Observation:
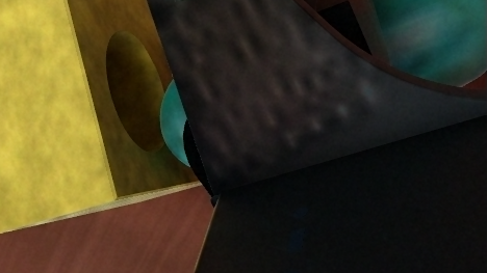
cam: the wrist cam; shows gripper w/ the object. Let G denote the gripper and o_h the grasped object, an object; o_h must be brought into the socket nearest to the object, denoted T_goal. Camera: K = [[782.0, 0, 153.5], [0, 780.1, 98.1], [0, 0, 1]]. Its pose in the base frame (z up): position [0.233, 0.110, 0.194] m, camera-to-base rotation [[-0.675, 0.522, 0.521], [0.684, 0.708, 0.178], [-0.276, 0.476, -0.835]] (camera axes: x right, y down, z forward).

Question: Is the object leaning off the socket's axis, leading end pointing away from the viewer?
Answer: No
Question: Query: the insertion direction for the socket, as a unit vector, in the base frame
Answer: [0.96, -0.29, 0.00]
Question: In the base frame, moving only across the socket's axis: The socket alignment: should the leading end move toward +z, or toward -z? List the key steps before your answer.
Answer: Move toward the bottom of the picture ≈ -11.7 mm, along [0.27, 0.88, 0.38]
Move away from the viewer ≈ -3.4 mm, along [0.11, 0.36, -0.93]
z: -11.7 × 0.38 + -3.4 × -0.93 = -1.3 mm
Answer: -z
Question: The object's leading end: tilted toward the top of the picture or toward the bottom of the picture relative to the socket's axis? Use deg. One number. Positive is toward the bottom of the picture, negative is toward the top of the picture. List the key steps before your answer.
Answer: Leading end at [164, 137]
50 mm back along its center line: [382, 51]
If it were straight, that would be at [384, 68]
The difference has a component of 15.7 px toward the top of the picture
At about 4.97 px/mm, that's 15.7 / 4.97 = 3.2 mm
Its back end leans asin(3.2 / 50) = 4° that way, so its leading end points toward the bottom of the picture
Answer: 4
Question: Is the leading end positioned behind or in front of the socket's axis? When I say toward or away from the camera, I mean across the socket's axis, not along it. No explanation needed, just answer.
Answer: Behind
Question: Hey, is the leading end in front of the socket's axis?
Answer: No
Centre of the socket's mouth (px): [138, 90]
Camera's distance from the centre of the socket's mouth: 17.1 cm
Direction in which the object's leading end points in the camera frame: [-0.90, 0.37, 0.22]
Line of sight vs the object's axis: 77°
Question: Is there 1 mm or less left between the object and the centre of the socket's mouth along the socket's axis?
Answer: Yes
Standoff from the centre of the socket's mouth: 0.7 mm
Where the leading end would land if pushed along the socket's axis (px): [161, 138]
